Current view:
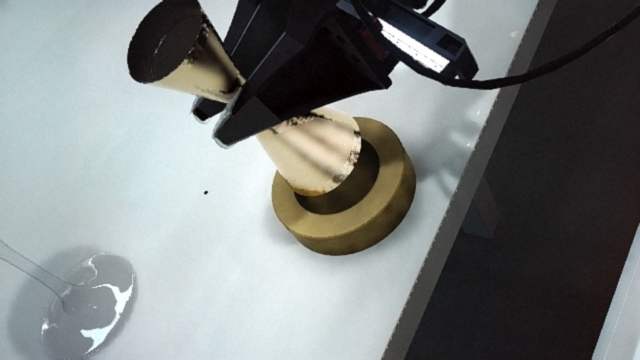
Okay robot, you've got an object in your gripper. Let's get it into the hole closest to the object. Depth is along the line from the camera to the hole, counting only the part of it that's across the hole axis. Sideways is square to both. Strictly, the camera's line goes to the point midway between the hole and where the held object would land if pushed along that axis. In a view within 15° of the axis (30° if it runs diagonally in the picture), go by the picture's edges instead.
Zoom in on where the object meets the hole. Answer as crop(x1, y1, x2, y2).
crop(100, 0, 460, 360)
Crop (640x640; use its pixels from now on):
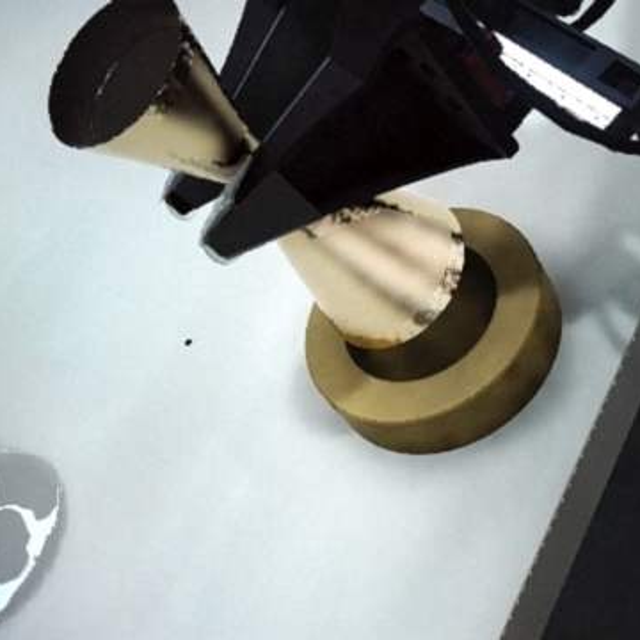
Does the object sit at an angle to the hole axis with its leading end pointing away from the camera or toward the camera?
Away
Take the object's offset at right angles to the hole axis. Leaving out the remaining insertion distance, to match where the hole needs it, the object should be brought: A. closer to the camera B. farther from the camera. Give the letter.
A
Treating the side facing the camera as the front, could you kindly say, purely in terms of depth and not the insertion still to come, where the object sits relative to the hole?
Behind it
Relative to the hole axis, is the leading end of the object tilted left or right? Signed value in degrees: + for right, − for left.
12
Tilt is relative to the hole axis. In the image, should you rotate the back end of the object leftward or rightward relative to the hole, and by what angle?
Rightward, 12°
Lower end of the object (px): [391, 270]
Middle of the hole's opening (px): [418, 309]
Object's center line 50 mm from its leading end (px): [296, 201]
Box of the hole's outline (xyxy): [343, 241, 497, 382]
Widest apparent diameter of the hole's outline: 166 px
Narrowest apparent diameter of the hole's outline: 124 px
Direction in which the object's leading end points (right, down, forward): [0.54, 0.36, 0.76]
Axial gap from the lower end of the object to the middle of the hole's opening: 15.4 mm
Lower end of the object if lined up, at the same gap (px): [399, 282]
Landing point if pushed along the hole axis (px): [410, 297]
